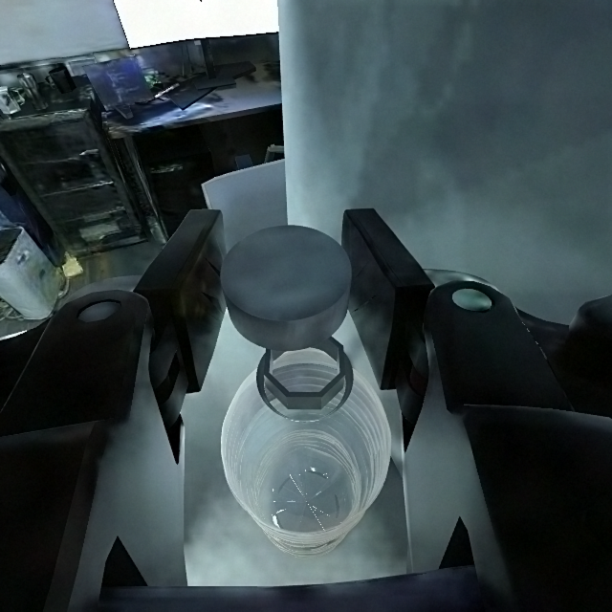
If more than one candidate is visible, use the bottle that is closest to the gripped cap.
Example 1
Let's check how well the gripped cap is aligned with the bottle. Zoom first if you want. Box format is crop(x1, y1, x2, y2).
crop(160, 210, 410, 460)
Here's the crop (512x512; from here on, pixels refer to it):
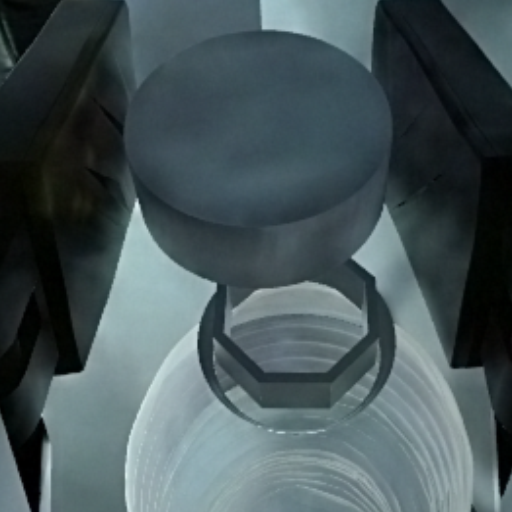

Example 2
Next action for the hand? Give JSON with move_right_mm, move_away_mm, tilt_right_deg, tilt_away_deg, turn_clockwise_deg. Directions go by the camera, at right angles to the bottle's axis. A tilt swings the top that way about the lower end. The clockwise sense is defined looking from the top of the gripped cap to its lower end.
{"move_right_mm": 3.4, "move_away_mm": -5.5, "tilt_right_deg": 0, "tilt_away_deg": 1, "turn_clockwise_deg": 0}
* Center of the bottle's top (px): (295, 306)
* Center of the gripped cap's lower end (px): (263, 184)
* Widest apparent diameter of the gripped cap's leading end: 245 px
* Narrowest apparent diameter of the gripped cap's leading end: 192 px
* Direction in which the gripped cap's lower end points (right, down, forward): [0.01, 0.61, 0.79]
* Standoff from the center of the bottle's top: 18.3 mm
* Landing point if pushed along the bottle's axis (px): (268, 271)
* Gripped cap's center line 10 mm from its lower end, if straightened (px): (259, 122)
